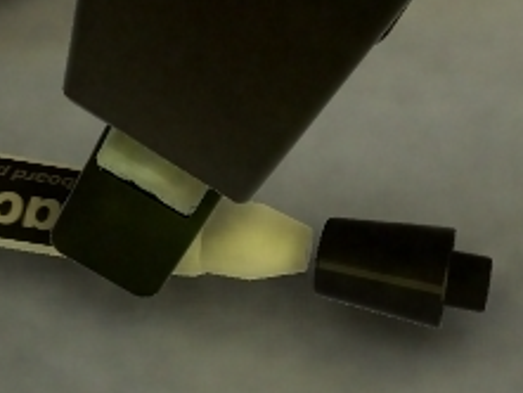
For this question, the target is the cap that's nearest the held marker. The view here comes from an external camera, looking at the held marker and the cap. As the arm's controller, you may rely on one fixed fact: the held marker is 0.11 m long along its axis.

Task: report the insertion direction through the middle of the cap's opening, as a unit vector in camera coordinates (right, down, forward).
[0.97, 0.15, -0.18]
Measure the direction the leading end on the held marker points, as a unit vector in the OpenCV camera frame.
[0.98, 0.15, -0.09]
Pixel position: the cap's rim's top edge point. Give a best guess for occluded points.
(332, 218)
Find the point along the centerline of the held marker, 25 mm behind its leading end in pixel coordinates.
(180, 229)
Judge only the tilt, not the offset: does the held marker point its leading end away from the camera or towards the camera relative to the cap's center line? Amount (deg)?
away, 5 degrees
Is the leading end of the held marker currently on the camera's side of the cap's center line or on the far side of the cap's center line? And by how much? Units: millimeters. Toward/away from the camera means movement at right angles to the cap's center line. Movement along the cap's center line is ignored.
Can't tell exactly from this view: somewhere between 6.0 mm to the camera's side and 4.0 mm to the far side. A closer look or another angle would help.
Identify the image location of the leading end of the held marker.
(309, 250)
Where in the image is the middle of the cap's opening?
(326, 256)
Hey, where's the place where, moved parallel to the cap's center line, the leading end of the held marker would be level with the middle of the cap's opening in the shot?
(326, 253)
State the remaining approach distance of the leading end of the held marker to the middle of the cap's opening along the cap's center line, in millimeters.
3.4 mm
